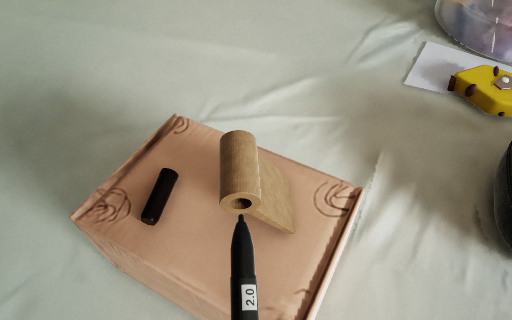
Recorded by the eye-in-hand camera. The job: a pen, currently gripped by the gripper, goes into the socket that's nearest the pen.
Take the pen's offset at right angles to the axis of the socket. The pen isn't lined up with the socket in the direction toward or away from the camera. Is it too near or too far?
Too near
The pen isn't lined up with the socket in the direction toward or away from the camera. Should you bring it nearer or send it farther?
Farther
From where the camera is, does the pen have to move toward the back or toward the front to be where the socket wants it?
back
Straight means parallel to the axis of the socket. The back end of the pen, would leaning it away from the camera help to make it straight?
No
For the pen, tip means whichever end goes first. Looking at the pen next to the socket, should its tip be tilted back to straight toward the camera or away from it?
Its tip should be tilted back away from the camera.
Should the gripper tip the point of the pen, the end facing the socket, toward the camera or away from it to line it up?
Away from it
